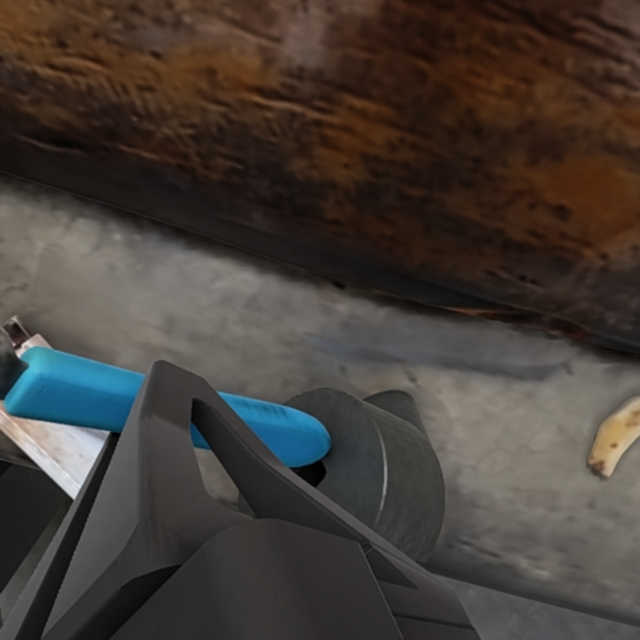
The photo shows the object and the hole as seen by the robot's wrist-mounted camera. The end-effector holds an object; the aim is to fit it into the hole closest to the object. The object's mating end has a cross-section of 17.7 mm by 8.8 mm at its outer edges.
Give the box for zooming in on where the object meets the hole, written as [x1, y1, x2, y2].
[260, 360, 440, 540]
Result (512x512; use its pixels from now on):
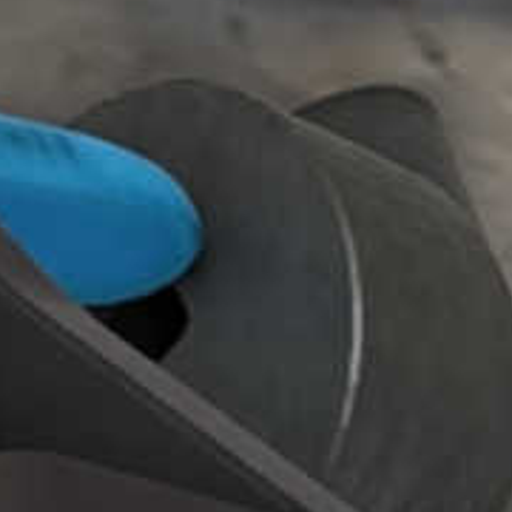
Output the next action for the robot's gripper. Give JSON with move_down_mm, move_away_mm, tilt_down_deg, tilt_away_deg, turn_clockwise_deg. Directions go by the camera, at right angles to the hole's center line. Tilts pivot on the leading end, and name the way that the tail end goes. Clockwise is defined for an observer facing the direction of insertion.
{"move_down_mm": 12.4, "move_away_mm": 3.4, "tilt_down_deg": -5, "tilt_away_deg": 7, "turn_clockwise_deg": -4}
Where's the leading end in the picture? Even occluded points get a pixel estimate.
(172, 244)
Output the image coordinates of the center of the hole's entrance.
(126, 347)
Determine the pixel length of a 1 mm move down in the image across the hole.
9.1
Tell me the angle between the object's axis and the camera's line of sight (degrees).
37°
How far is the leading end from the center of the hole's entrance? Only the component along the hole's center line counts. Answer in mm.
1 mm
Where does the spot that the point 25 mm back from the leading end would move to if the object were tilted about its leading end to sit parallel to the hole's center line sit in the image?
(15, 188)
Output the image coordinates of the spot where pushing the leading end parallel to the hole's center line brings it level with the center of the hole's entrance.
(179, 246)
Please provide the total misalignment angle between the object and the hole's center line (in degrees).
8°
